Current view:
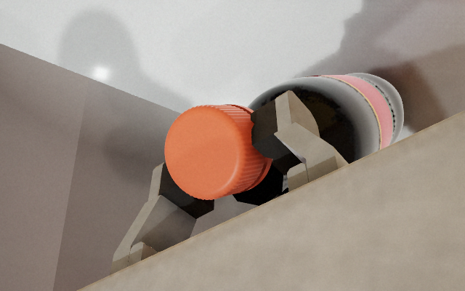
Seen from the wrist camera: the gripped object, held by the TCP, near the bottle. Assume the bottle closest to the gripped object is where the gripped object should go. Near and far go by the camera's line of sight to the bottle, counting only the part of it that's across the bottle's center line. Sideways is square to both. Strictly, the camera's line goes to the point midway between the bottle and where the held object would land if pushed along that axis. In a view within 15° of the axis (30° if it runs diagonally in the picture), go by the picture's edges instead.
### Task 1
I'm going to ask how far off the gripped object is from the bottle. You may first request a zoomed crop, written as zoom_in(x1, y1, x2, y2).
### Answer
zoom_in(140, 40, 320, 220)
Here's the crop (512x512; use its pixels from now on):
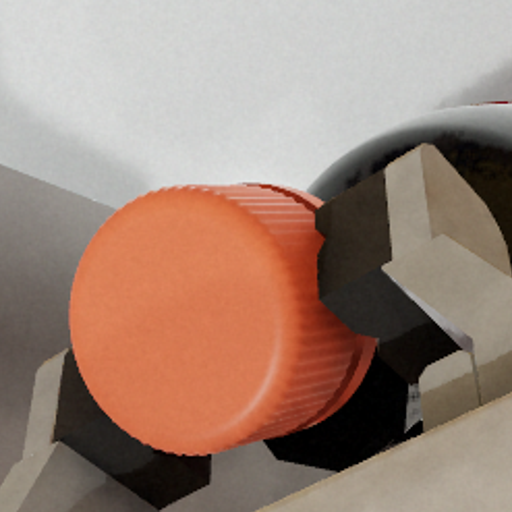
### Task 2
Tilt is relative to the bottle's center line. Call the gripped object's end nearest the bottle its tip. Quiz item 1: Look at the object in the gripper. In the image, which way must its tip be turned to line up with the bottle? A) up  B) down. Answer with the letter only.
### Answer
A
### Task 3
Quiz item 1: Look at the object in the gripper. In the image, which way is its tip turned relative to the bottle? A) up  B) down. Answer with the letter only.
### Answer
B
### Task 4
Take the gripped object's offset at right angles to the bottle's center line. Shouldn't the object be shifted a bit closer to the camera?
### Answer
Yes
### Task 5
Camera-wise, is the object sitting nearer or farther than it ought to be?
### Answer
farther
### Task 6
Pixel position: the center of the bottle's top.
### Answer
[318, 376]
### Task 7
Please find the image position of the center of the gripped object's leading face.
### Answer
[265, 309]
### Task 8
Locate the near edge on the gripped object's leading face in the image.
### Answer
[370, 259]
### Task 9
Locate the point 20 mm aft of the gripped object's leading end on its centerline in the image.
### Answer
[180, 321]
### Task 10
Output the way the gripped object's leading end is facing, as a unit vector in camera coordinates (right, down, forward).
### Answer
[0.46, -0.06, 0.89]
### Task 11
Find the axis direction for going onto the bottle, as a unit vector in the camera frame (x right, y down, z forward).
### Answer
[0.43, -0.16, 0.89]
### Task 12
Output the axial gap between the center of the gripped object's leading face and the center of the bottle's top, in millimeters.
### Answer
3.1 mm
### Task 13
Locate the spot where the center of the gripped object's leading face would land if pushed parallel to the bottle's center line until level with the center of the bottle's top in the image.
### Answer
[275, 305]
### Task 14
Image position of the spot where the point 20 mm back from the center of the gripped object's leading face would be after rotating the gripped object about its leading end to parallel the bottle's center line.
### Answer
[186, 339]
